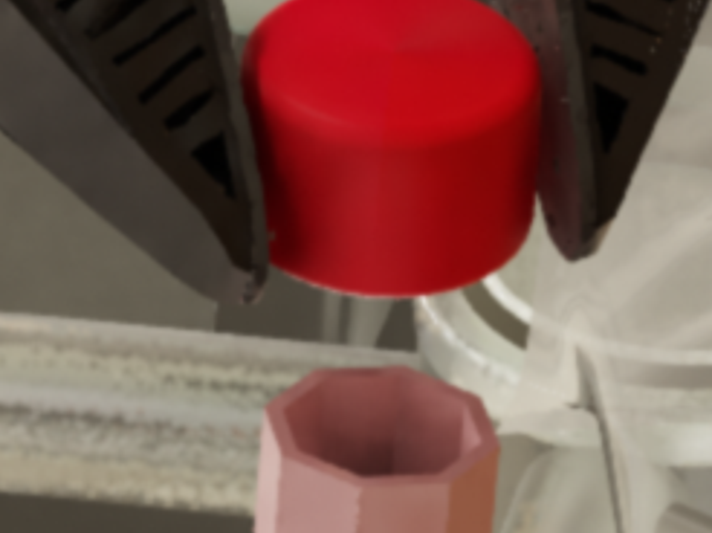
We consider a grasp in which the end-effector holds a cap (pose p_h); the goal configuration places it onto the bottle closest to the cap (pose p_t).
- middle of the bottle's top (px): (383, 425)
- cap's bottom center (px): (379, 219)
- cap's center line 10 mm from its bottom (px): (388, 112)
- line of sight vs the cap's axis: 56°
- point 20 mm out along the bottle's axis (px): (401, 206)
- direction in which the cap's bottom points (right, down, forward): [-0.09, 0.82, 0.57]
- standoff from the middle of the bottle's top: 1.71 cm
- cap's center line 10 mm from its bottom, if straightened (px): (388, 107)
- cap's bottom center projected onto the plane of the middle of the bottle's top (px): (364, 405)
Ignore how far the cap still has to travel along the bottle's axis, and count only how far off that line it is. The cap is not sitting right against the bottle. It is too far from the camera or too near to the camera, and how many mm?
Too far from the camera, by 2.8 mm.
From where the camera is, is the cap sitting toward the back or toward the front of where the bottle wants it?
back
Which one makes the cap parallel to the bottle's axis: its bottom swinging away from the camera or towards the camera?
towards
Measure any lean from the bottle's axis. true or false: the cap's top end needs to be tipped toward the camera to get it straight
false
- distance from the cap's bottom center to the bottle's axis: 0.33 cm
